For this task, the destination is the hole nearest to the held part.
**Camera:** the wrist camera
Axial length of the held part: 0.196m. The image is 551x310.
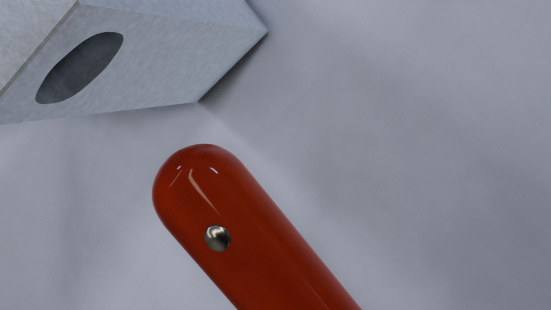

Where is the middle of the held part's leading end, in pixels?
(170, 156)

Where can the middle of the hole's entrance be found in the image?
(80, 68)

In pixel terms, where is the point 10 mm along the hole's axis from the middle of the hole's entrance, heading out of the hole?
(112, 110)

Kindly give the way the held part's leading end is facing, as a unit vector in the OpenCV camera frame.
[-0.65, -0.76, 0.03]

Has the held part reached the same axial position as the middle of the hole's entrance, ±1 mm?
No

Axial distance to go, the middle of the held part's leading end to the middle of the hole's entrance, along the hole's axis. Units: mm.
23.8 mm

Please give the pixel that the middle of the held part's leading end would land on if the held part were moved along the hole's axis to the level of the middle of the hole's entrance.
(92, 56)

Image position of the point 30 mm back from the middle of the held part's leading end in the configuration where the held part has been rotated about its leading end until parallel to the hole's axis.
(275, 288)

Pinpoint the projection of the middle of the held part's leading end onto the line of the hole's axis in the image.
(157, 167)

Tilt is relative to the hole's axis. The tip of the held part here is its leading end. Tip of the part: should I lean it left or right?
Right.

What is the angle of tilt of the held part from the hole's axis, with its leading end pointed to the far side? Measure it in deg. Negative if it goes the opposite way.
-5

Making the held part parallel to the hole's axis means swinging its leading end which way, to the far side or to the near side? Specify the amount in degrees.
Far side, 5 degrees

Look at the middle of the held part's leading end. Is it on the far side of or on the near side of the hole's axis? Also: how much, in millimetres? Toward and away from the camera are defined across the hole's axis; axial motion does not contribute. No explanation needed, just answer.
Near side, 1.2 mm

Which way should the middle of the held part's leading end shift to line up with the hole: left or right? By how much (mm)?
Left, 3.1 mm

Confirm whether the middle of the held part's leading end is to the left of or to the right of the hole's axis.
Right
